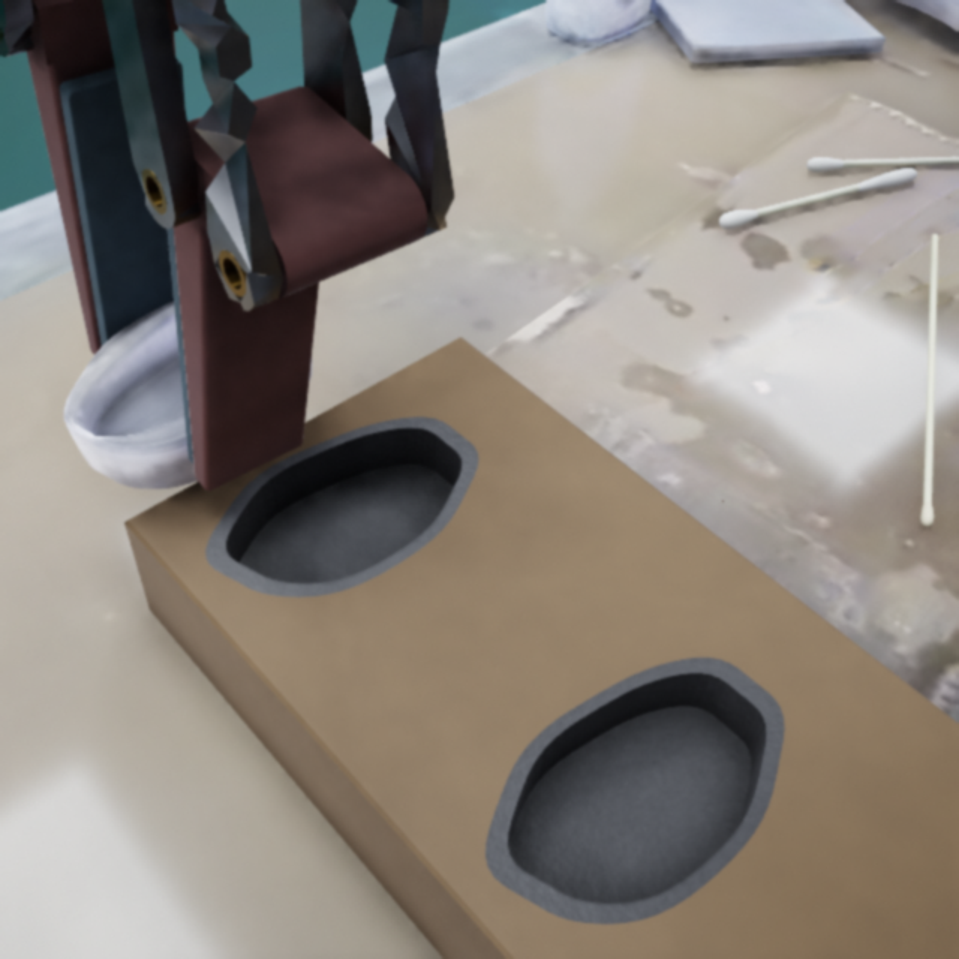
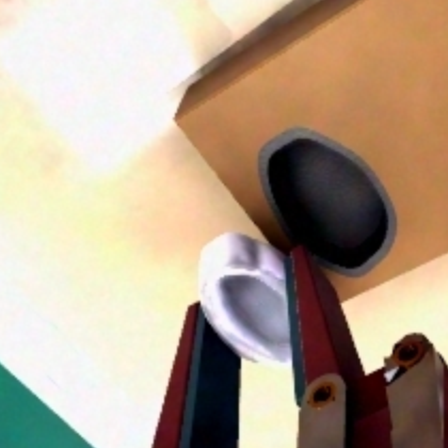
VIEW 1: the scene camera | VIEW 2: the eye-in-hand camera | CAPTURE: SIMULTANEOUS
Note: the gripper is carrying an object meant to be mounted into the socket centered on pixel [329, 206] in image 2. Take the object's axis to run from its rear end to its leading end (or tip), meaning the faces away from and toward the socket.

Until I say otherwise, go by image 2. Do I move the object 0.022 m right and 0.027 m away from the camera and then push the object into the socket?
No. That move goes the wrong way. Tilt the object's rear end 8° left and 3° toward the camera, pivoting on its leading end. Move the object 0.022 m right and 0.027 m toward the camera. Then push it straight in.
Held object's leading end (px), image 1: (204, 411)
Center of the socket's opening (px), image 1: (350, 503)
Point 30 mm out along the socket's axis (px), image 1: (343, 387)
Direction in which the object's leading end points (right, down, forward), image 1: [-0.02, 0.55, 0.84]
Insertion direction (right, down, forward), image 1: [-0.05, 0.67, 0.74]
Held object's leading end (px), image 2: (258, 286)
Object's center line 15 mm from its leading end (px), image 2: (263, 319)
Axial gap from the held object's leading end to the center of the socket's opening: 0.006 m
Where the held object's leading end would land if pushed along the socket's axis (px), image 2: (259, 274)
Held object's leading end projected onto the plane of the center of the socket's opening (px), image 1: (208, 432)
